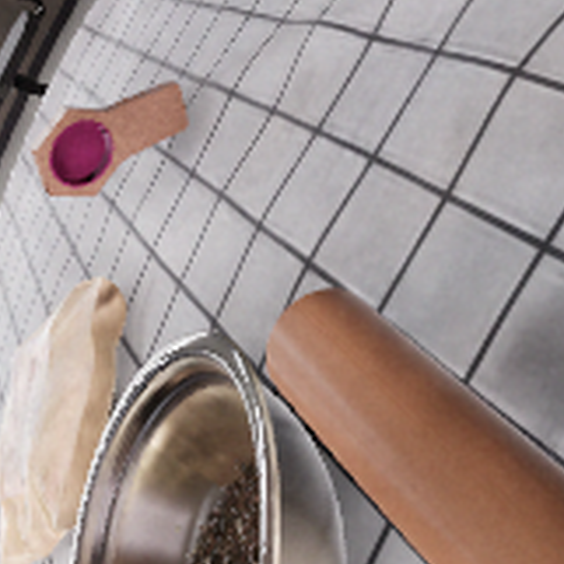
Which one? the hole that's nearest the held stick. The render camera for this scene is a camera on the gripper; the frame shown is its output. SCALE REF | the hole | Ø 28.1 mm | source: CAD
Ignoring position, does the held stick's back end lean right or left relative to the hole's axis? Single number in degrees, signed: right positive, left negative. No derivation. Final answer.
-4
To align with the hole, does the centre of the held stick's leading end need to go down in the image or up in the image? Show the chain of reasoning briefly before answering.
Leading end at (320, 343), hole at (81, 153)
Gap along the axis ≈ 264.0 mm
Pushed straight in, it lands at (87, 167)
Its miss has a component of 14.6 px down in the image
Scale that way ≈ 2.02 px/mm
Offset = 14.6 / 2.02 = 7.2 mm
So: up
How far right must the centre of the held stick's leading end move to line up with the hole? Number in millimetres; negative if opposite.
-0.1
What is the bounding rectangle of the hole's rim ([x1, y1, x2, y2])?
[52, 122, 111, 185]
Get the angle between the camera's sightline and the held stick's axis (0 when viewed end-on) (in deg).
33
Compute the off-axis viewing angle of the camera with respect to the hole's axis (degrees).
13
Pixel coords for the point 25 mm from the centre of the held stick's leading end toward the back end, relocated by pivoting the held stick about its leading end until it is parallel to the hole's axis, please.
(373, 384)
